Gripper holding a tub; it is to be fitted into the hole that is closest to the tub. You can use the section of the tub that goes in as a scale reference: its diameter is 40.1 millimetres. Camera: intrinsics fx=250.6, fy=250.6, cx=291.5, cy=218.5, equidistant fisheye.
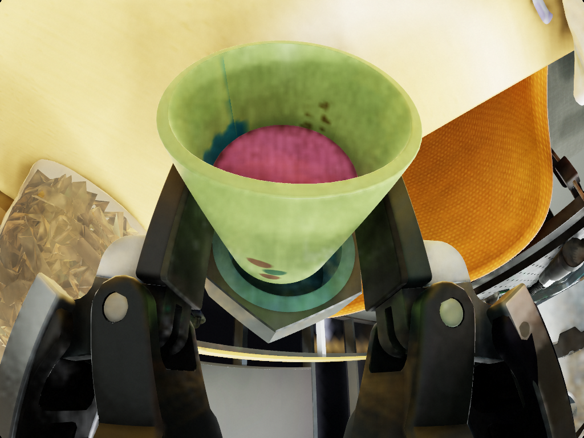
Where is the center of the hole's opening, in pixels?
[286, 240]
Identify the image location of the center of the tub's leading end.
[280, 233]
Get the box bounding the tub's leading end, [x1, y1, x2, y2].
[228, 189, 332, 284]
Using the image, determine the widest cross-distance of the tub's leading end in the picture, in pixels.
105
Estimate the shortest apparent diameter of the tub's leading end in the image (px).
94
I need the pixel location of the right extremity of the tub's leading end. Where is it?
[332, 244]
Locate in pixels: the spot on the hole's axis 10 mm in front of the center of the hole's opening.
[290, 224]
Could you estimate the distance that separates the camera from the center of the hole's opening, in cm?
8.8 cm
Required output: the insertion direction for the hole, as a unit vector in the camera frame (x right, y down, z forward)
[-0.16, 0.57, 0.81]
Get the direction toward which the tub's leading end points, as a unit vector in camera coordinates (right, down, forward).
[-0.07, 0.48, 0.87]
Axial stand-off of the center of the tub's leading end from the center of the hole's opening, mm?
2.7 mm
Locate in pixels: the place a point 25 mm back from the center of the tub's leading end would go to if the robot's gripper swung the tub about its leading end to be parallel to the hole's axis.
[292, 183]
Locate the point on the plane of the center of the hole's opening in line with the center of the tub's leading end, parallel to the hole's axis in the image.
[279, 237]
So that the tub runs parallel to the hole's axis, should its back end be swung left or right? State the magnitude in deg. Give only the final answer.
4° right
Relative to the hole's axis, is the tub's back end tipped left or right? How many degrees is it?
4° left
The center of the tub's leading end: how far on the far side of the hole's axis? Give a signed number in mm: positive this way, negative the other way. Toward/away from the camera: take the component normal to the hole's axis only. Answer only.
0.5
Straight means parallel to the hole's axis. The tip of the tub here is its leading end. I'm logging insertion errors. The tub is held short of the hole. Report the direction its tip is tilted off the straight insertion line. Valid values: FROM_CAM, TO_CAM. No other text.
FROM_CAM
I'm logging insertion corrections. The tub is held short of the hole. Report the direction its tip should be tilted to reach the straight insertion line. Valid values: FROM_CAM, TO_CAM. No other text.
TO_CAM
